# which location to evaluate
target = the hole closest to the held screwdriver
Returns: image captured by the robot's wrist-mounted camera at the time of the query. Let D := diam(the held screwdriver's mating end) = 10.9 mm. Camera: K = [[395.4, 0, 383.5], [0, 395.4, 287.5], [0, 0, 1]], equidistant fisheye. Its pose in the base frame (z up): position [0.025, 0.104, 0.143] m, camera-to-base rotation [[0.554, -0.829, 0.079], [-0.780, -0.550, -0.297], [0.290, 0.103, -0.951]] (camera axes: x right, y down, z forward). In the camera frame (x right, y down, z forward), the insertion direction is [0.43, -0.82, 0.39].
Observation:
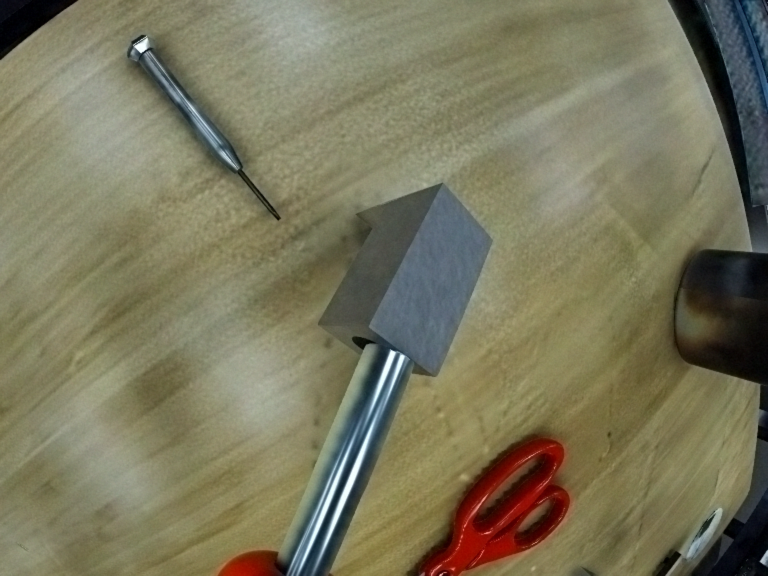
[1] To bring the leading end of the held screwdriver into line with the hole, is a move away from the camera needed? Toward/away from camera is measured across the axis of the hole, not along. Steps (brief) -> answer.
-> Leading end at x=390, y=353, hole at x=375, y=349
Gap along the axis ≈ 0.9 mm
Pushed straight in, it lands at x=392, y=350
Its miss has a component of 7.3 px toward the camera
Scale that way ≈ 1.19 px/mm
Offset = 7.3 / 1.19 = 6.1 mm
=> yes
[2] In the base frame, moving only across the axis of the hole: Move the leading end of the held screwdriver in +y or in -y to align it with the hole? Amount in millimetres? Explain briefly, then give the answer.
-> Move right ≈ -3.3 mm, along [0.13, -0.92, 0.37]
Move away from the camera ≈ 6.1 mm, along [-0.30, -0.39, -0.87]
y: -3.3 × -0.92 + 6.1 × -0.39 = 0.7 mm
=> +y, 0.7 mm
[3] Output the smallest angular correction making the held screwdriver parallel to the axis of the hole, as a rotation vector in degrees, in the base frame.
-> [-1, -1, -4]
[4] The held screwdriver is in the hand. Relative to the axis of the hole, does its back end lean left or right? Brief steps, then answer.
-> Leading end at x=390, y=353
30 mm back along its center line: x=334, y=490
If it were straight, that would be at x=323, y=486
The difference has a component of 11.1 px right
At about 5.19 px/mm, that's 11.1 / 5.19 = 2.1 mm
Its back end leans asin(2.1 / 30) = 4° that way, so its leading end points left
=> right
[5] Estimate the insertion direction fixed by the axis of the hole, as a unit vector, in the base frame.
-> [0.94, 0.00, -0.33]
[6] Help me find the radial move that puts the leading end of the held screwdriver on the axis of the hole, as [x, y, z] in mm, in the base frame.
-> [-2.3, 0.7, -6.6]
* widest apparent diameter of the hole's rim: 52 px
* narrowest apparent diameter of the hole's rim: 13 px
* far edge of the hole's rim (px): x=372, y=355
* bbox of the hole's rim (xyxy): [351, 336, 398, 362]
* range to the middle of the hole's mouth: 8.8 cm
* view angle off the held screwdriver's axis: 76°
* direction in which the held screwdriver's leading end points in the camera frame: [0.37, -0.85, 0.38]
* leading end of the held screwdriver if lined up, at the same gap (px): x=373, y=353
